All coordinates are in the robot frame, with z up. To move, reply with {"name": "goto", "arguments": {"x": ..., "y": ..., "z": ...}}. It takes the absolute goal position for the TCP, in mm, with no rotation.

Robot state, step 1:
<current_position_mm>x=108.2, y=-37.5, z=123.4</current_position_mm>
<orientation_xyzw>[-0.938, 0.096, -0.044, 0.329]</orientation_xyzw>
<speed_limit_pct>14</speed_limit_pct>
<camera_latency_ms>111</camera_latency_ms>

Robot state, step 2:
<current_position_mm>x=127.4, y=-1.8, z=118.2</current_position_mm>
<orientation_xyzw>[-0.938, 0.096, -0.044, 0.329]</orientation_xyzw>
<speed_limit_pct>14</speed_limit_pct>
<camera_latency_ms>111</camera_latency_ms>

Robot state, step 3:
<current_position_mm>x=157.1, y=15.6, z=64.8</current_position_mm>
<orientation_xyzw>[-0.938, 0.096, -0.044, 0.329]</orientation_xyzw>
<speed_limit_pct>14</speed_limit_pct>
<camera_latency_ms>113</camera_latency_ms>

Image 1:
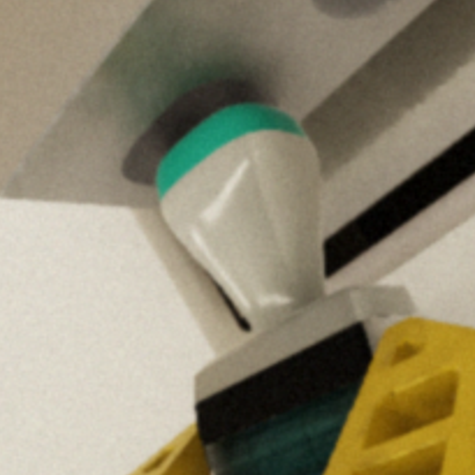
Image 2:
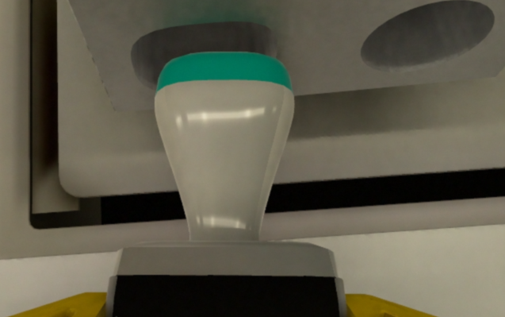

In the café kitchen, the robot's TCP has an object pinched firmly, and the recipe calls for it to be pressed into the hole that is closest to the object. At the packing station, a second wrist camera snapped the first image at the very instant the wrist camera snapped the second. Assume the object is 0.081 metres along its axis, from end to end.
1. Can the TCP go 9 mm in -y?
{"name": "goto", "arguments": {"x": 157.1, "y": 6.6, "z": 64.8}}
